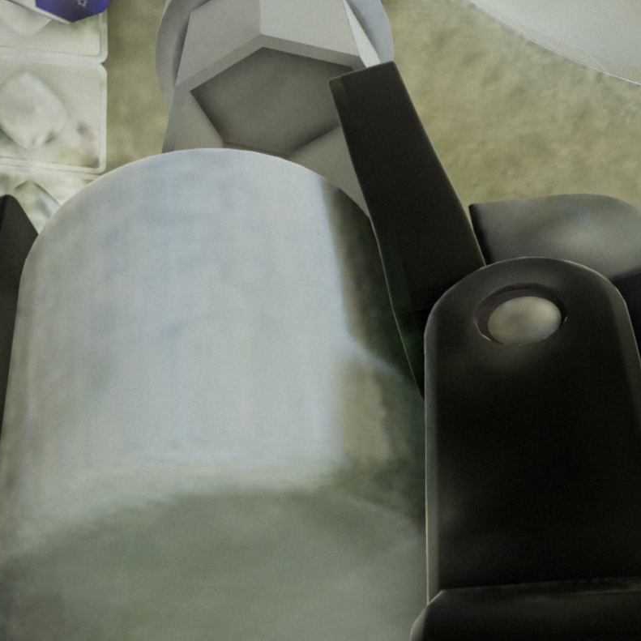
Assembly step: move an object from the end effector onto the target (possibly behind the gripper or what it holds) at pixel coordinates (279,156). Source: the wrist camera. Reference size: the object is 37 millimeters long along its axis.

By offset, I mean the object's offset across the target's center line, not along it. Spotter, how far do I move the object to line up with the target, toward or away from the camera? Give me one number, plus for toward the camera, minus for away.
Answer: +2.8 mm

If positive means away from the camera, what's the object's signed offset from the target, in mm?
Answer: +2.8 mm

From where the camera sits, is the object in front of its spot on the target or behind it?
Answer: behind

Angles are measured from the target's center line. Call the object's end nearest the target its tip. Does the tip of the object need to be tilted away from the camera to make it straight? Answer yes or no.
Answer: yes

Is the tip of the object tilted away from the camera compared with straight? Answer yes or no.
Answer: no

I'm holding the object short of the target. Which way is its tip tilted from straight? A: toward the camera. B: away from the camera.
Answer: A

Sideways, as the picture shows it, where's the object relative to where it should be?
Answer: Too far left

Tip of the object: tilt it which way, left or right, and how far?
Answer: 4.4° to the right
